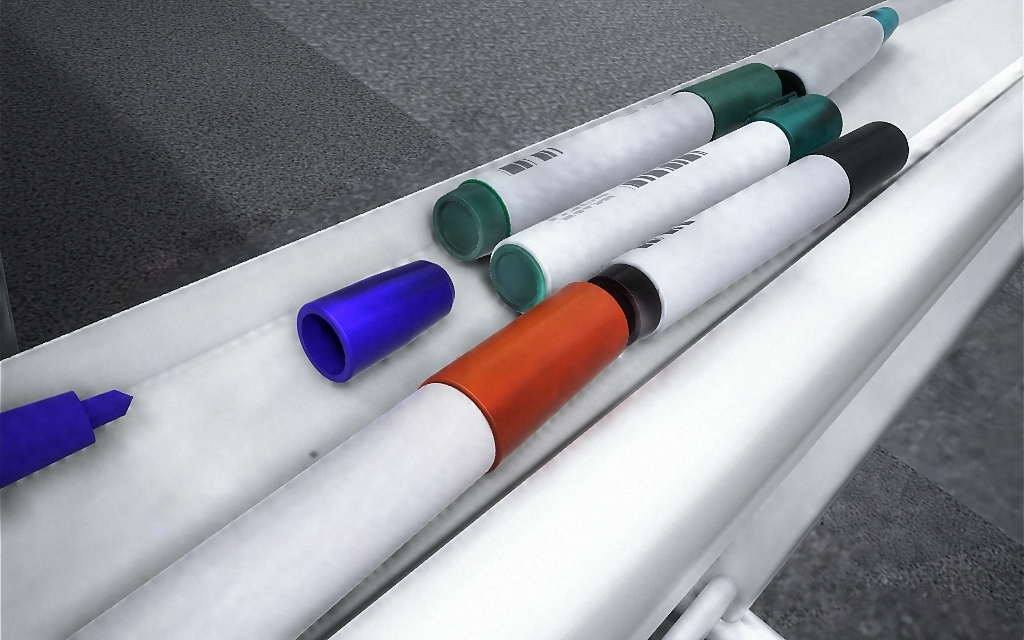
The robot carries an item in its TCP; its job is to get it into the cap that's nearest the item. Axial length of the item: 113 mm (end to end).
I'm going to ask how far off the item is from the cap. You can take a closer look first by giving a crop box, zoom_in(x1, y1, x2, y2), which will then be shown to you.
zoom_in(0, 110, 430, 540)
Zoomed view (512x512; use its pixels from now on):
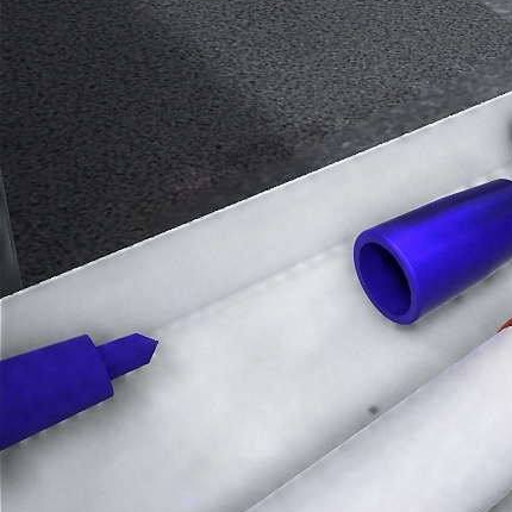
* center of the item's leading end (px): (159, 341)
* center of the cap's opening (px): (384, 279)
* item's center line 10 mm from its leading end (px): (72, 375)
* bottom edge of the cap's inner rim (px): (403, 315)
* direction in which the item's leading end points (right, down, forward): [0.76, -0.35, 0.56]
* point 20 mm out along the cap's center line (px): (265, 340)
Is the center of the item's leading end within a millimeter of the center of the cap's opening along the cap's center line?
no
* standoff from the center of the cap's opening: 33 mm
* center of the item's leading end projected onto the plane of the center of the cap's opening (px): (377, 236)
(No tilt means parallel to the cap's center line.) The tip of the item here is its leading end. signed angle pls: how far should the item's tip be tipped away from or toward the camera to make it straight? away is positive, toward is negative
+7°
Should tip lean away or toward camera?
away
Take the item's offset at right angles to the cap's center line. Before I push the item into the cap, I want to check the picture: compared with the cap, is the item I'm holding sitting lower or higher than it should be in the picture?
higher
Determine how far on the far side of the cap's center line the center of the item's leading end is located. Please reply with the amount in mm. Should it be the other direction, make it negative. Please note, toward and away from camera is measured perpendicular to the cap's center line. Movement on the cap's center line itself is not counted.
-4
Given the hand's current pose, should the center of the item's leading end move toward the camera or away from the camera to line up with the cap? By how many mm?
4 mm away
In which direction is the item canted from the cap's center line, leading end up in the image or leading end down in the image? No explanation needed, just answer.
down
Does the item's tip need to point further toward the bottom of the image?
No
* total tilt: 9°
